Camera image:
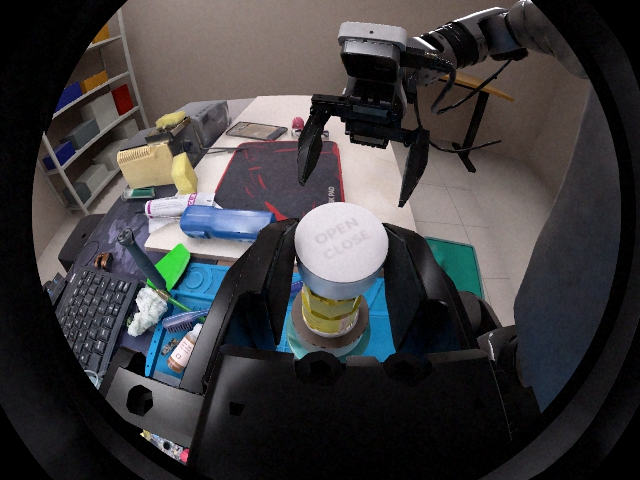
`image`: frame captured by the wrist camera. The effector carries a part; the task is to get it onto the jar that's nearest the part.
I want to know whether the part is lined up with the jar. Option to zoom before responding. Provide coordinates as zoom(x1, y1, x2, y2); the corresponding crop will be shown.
zoom(280, 210, 440, 370)
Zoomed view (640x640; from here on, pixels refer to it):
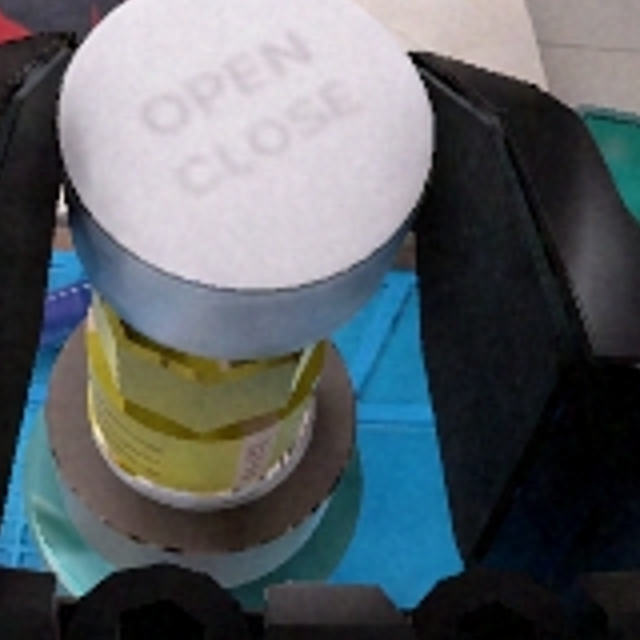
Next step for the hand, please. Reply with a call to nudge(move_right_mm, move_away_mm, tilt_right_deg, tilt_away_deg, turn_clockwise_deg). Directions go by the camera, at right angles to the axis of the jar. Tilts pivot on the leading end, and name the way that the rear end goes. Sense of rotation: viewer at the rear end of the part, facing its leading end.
nudge(-1.5, 4.2, 0, 9, 0)
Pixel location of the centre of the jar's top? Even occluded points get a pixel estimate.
(212, 275)
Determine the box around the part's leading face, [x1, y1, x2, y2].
[67, 65, 398, 360]
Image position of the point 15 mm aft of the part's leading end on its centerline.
(246, 125)
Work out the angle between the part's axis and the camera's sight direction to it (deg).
27.7°
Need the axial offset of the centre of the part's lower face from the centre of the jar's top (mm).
21.7 mm
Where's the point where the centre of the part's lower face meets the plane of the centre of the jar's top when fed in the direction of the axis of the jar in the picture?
(221, 306)
